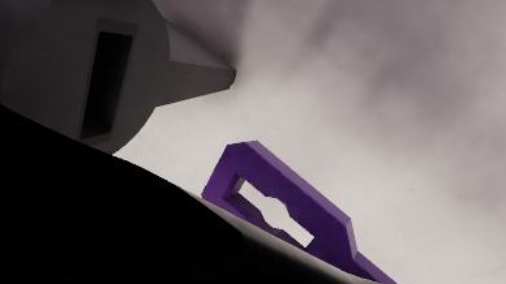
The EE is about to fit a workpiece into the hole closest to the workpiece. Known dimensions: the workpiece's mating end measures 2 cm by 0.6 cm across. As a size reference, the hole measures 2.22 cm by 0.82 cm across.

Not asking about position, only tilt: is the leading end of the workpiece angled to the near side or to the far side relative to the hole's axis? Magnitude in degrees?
9° to the far side
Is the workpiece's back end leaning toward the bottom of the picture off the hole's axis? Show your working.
Leading end at (220,168)
30 mm back along its center line: (321,252)
If it were straight, that would be at (328,240)
The difference has a component of 13.5 px toward the bottom of the picture
At about 4.23 px/mm, that's 13.5 / 4.23 = 3.2 mm
Its back end leans asin(3.2 / 30) = 6° that way, so its leading end points toward the top of the picture
Answer: Yes
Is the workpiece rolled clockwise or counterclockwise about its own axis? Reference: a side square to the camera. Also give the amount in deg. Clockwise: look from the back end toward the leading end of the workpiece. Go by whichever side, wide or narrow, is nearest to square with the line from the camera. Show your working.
Across its leading end, its midline runs from (205,196) to (237,137)
Square to the camera, that would run from (195,197) to (244,140)
So it's rolled about 29° counterclockwise
Answer: 29° counterclockwise
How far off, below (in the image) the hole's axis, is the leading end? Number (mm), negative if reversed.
0.6
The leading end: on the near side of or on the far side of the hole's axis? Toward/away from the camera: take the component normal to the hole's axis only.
Far side
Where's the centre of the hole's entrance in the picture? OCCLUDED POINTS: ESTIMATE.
(105,89)
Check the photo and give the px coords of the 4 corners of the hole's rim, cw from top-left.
(99,31), (133,36), (110,132), (79,140)
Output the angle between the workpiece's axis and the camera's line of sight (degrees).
68
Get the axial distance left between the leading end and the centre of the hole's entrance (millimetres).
25.7
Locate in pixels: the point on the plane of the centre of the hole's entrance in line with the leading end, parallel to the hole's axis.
(115,99)
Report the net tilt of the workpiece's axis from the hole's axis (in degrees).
11
